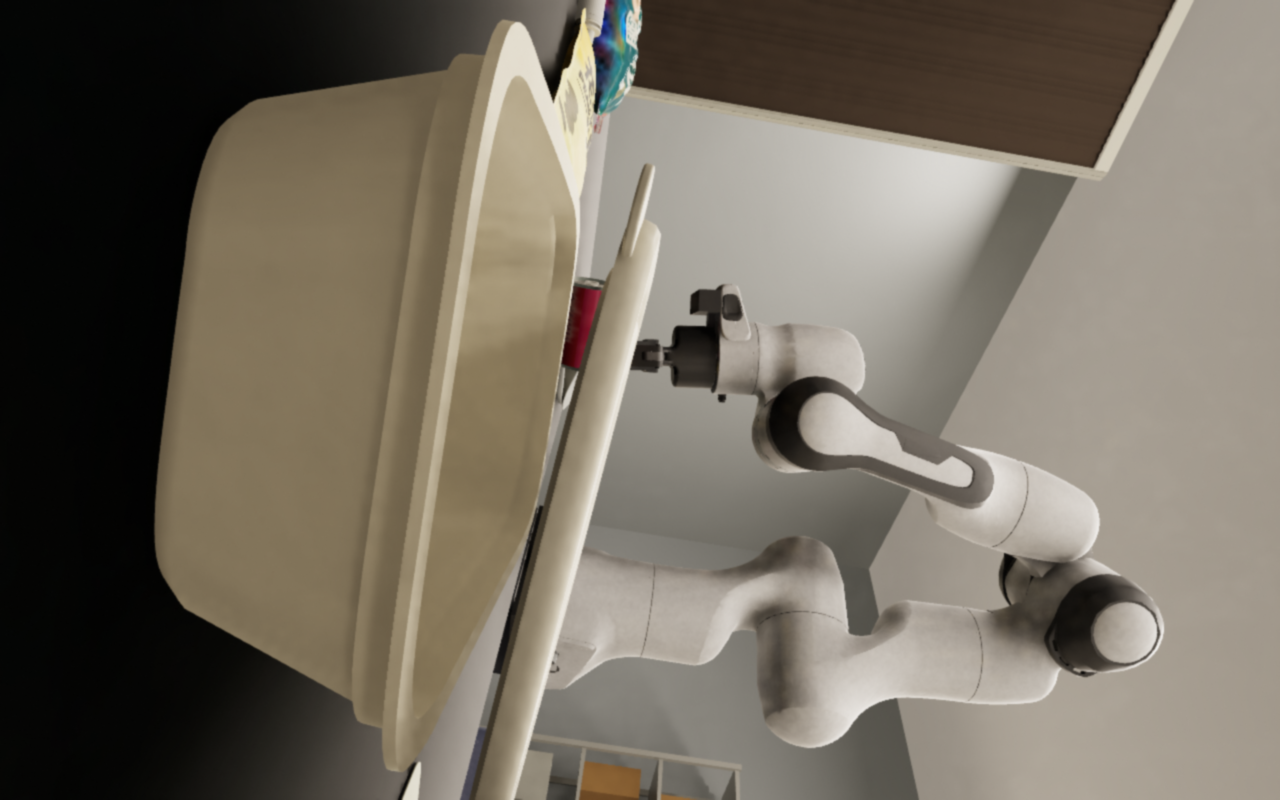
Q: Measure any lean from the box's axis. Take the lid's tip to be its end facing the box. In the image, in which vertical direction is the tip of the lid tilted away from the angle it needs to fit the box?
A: Up

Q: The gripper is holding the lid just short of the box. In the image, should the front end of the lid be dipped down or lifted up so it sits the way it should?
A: down

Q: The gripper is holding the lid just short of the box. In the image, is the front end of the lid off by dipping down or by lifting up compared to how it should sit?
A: up

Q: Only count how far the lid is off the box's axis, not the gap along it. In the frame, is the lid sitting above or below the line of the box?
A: Below

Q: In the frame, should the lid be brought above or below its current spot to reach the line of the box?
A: Above

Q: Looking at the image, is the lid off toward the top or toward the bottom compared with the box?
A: It's off toward the bottom of the image.

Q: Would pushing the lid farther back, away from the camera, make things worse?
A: Yes
